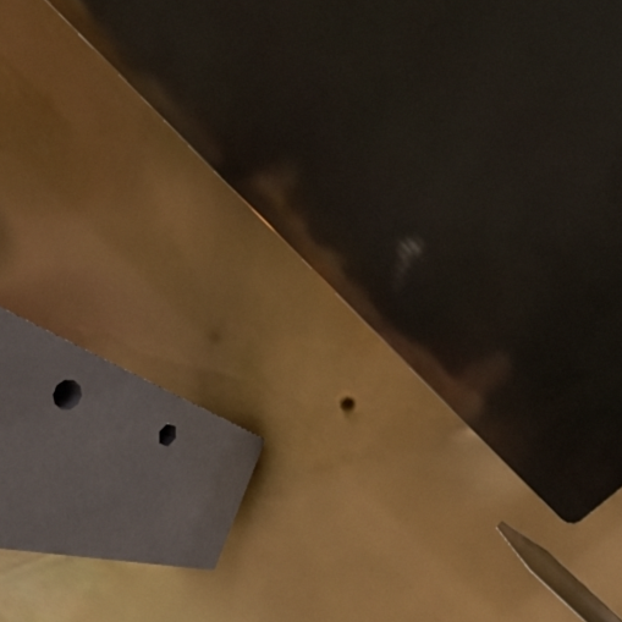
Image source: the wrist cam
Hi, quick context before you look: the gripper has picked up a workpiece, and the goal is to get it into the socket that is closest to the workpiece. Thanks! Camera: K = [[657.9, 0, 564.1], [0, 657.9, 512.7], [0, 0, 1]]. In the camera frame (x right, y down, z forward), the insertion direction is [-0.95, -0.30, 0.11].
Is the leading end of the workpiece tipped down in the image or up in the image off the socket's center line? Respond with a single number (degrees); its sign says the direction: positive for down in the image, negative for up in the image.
-24.9
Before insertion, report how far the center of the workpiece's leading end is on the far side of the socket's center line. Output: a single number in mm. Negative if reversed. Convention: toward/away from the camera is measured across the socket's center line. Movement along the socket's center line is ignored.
7
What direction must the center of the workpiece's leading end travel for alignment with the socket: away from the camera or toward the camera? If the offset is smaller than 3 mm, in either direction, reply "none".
Toward
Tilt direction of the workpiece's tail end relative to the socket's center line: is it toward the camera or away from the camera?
Away
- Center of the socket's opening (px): (67, 394)
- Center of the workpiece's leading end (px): (499, 524)
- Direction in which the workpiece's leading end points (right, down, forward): [-0.74, -0.67, 0.06]
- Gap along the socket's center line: 102 mm
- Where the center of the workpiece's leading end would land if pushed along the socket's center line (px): (95, 395)
